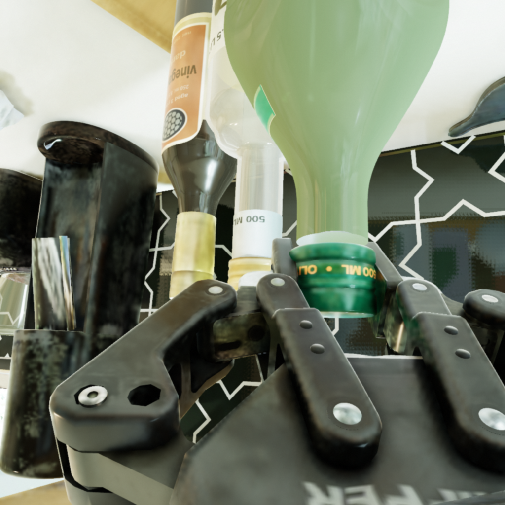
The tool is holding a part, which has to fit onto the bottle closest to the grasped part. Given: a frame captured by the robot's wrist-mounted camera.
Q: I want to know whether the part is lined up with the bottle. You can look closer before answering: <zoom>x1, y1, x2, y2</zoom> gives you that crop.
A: <zoom>260, 200, 390, 330</zoom>
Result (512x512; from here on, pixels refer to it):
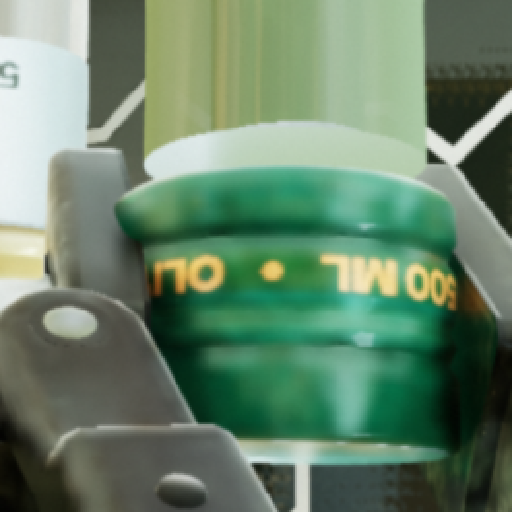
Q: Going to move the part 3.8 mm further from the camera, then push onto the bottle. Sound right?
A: Not yet. That move goes the wrong way. Move the part 3.8 mm nearer to the camera. Then guide it straight on.
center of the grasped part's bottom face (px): (281, 201)
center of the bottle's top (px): (283, 166)
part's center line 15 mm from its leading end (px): (281, 363)
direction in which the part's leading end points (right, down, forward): [0.04, -0.98, 0.21]
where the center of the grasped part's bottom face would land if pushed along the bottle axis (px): (280, 177)
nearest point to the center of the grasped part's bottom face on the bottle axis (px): (283, 190)
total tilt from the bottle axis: 2°
